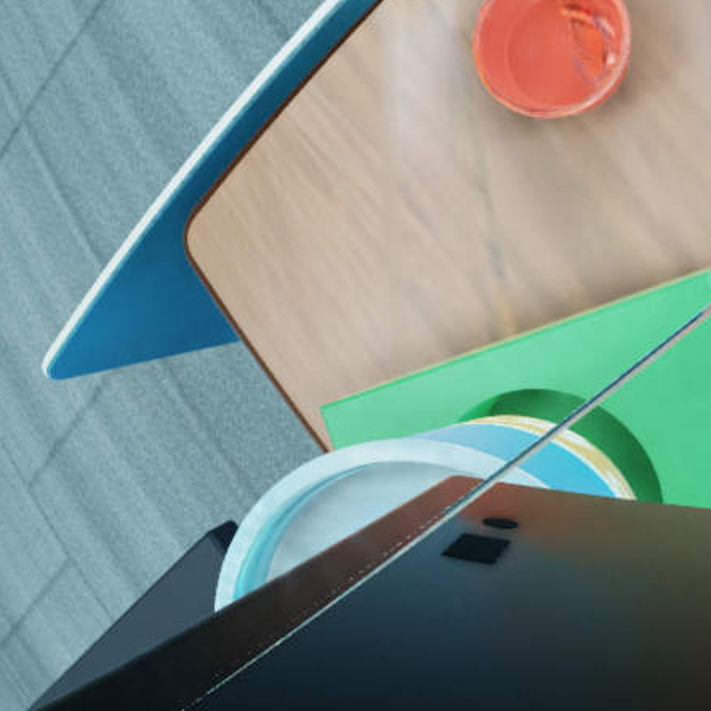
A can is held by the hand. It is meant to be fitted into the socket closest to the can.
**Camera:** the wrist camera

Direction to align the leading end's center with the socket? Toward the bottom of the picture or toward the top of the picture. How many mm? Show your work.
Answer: Leading end at (510, 550), socket at (542, 507)
Gap along the axis ≈ 27.9 mm
Pushed straight in, it lands at (542, 511)
Its miss has a component of 3.5 px toward the bottom of the picture
Scale that way ≈ 3.48 px/mm
Offset = 3.5 / 3.48 = 1.0 mm
So: up, 1.0 mm

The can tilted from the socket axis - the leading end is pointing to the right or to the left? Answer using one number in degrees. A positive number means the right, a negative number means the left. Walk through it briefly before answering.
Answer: Leading end at (510, 550)
10 mm back along its center line: (502, 559)
If it were straight, that would be at (496, 566)
The difference has a component of 5.7 px to the right
At about 4.28 px/mm, that's 5.7 / 4.28 = 1.3 mm
Its tail end leans asin(1.3 / 10) = 7° that way, so its leading end points to the left
So: -7

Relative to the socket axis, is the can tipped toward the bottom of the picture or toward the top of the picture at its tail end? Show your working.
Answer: Leading end at (510, 550)
10 mm back along its center line: (502, 559)
If it were straight, that would be at (496, 566)
The difference has a component of 7.1 px toward the top of the picture
At about 4.03 px/mm, that's 7.1 / 4.03 = 1.8 mm
Its tail end leans asin(1.8 / 10) = 10° that way, so its leading end points toward the bottom of the picture
So: up

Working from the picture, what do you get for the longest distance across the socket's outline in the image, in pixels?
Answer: 241 px

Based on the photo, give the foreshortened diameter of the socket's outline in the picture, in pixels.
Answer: 217 px

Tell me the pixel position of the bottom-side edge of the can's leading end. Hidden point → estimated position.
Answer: (509, 675)

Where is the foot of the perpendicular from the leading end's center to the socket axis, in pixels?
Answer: (510, 546)
